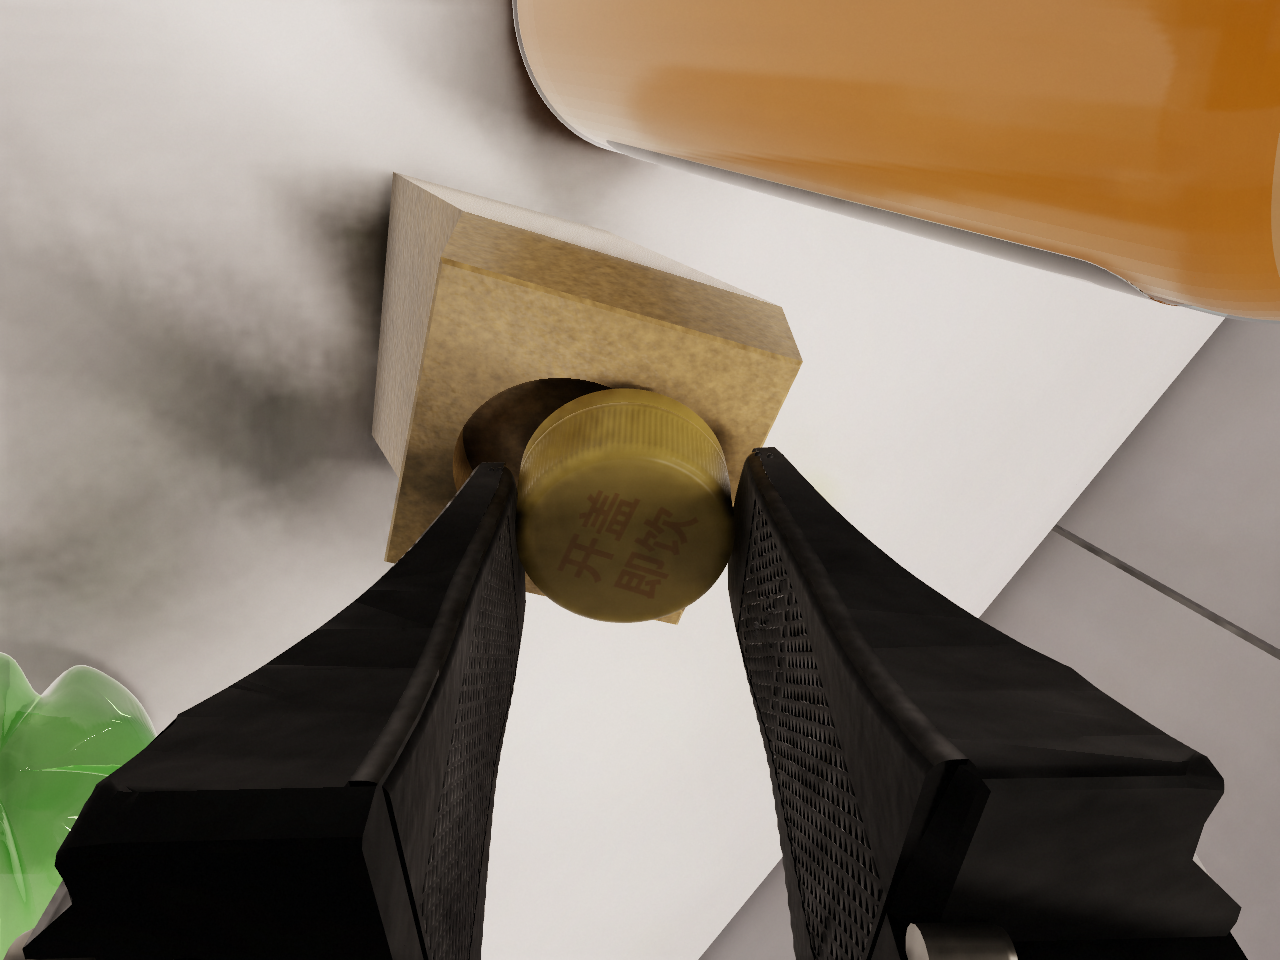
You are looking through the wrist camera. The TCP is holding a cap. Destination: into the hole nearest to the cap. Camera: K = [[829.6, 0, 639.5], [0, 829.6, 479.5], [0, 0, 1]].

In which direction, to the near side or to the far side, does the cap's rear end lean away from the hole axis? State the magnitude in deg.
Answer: near side, 2°
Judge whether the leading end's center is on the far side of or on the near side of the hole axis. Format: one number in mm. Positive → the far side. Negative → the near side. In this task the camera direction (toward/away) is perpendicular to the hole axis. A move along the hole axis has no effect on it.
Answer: -2.6
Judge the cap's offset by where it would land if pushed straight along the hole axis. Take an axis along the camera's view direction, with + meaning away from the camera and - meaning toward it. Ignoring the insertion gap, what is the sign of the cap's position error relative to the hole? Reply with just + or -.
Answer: -
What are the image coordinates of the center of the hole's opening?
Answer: [564, 476]
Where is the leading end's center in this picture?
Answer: [623, 479]
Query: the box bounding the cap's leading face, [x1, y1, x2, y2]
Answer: [520, 387, 725, 559]
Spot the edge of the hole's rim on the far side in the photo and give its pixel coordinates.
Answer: [562, 560]
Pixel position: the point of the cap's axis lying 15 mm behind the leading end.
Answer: [625, 539]
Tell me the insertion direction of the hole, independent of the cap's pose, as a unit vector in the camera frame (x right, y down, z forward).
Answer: [-0.02, -0.58, 0.82]
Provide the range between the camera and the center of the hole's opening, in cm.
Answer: 13.1 cm
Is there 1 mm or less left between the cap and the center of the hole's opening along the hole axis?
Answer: no
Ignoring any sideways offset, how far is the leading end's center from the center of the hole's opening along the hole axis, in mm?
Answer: 3.8 mm
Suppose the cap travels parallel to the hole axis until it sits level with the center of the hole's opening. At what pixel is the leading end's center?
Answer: [623, 465]
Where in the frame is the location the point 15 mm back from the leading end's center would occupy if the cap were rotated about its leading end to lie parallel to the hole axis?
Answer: [623, 542]
